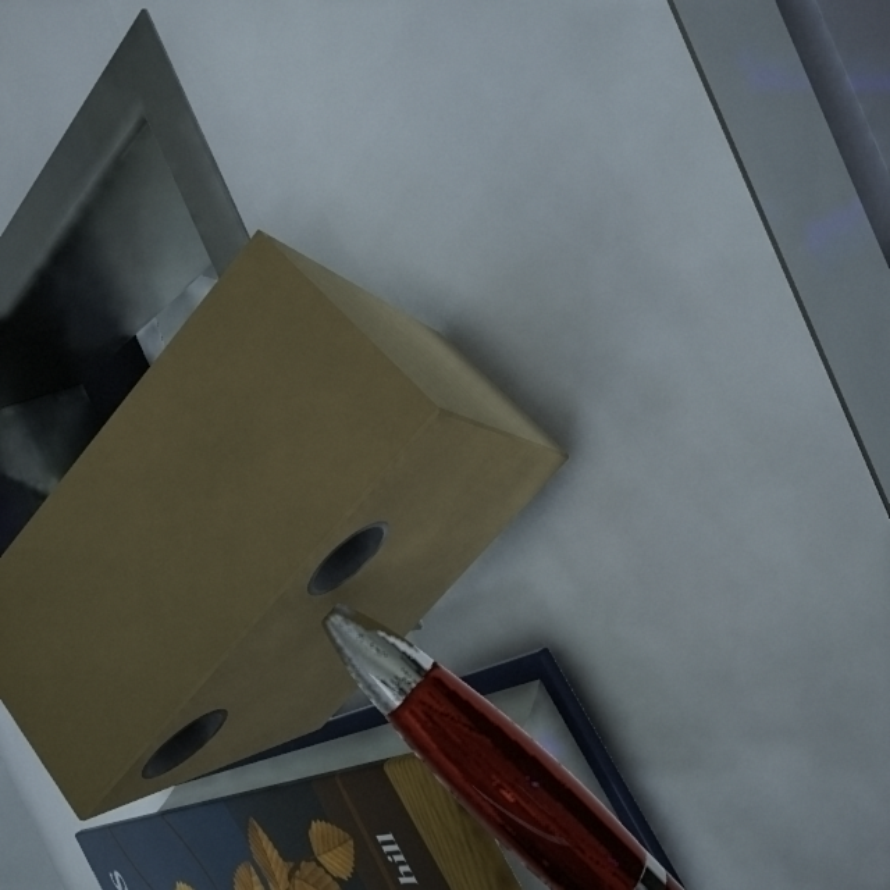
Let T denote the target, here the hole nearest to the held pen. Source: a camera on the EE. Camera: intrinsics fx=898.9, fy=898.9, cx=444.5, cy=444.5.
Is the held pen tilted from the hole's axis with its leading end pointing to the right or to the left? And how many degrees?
left, 6 deg

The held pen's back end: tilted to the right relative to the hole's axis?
yes

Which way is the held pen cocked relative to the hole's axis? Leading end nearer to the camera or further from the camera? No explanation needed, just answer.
nearer

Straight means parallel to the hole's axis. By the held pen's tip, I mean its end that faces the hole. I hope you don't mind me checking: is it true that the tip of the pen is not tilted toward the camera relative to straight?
No

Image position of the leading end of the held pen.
(329, 612)

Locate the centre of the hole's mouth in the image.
(349, 558)

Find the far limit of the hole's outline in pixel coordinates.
(357, 569)

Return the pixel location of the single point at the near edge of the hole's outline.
(340, 546)

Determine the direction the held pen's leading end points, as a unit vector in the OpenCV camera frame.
[-0.73, -0.68, 0.05]

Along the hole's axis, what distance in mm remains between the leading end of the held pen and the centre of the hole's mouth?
3.7 mm

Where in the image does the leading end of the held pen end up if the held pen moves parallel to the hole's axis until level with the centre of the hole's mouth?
(312, 592)
